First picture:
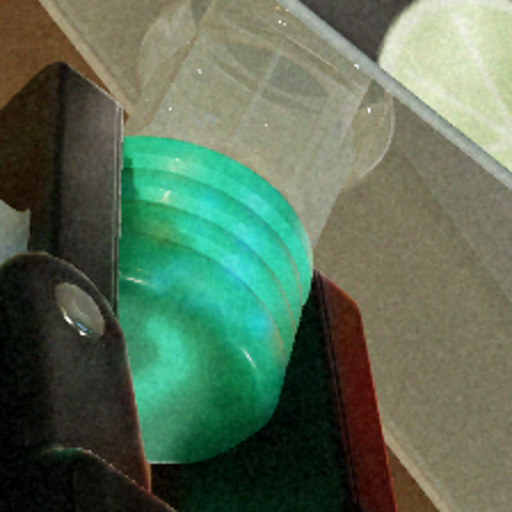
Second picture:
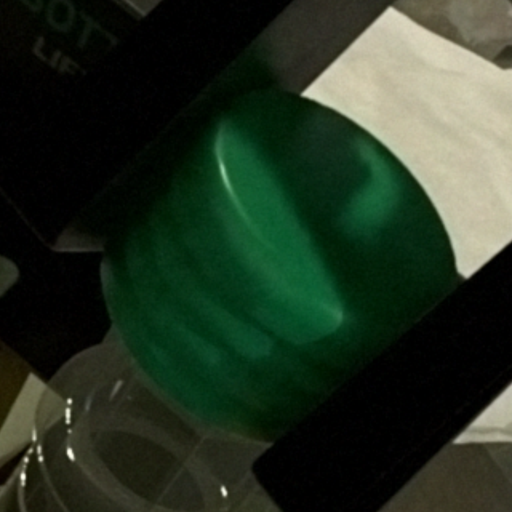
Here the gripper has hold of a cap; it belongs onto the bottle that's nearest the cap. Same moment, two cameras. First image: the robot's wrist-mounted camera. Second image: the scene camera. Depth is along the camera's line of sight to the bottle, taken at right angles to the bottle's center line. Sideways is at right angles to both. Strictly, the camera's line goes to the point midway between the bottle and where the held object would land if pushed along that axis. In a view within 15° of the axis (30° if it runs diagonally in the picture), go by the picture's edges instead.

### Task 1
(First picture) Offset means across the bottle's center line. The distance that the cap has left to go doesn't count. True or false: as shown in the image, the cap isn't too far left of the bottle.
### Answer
False

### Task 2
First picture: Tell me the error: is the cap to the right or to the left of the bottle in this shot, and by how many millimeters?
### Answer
To the left, 1.6 millimeters

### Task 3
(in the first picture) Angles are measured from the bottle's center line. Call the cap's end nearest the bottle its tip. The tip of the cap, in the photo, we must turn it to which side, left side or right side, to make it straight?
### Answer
right
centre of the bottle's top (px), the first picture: (207, 207)
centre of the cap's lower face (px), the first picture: (174, 233)
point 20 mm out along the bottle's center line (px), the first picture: (125, 368)
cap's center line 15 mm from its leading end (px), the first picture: (132, 360)
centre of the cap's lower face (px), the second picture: (230, 320)
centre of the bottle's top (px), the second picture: (229, 354)
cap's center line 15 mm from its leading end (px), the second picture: (328, 215)
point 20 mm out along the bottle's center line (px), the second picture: (332, 205)
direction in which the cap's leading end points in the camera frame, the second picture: [-0.58, 0.56, 0.60]
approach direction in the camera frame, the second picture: [-0.47, 0.60, 0.64]
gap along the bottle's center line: 4.1 mm
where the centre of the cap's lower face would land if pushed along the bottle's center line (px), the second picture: (212, 348)
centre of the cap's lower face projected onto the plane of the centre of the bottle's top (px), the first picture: (190, 202)

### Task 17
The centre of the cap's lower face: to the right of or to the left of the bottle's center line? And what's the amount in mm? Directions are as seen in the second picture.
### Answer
left, 1.5 mm

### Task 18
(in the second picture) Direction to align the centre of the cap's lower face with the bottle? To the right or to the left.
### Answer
right
